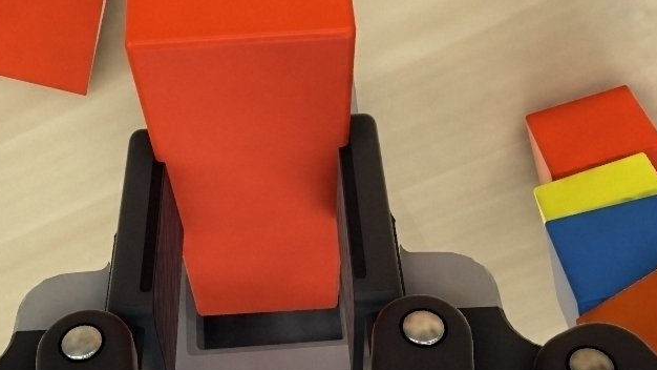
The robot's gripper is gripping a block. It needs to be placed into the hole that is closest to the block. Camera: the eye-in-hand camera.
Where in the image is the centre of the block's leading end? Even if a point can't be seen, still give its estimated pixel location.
(266, 281)
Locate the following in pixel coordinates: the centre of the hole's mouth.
(268, 306)
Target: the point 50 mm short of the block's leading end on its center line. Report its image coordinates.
(253, 155)
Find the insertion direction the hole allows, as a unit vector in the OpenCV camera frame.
[0.07, 0.45, 0.89]
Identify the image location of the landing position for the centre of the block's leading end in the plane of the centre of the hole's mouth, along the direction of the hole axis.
(267, 288)
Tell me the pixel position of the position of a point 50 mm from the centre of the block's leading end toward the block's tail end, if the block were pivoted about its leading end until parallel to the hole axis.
(247, 172)
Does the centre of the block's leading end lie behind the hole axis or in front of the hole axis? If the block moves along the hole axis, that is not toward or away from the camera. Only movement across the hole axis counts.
behind
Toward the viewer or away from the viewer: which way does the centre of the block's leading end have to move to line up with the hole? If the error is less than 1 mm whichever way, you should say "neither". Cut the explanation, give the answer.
toward
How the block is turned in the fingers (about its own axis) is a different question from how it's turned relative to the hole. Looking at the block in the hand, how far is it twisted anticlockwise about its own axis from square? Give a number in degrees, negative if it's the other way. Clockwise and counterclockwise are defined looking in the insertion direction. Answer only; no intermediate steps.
1.1
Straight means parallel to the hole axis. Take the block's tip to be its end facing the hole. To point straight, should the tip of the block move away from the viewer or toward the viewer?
away
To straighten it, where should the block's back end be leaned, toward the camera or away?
It should be leaned toward the camera.
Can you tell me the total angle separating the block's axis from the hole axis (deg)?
3.9 deg
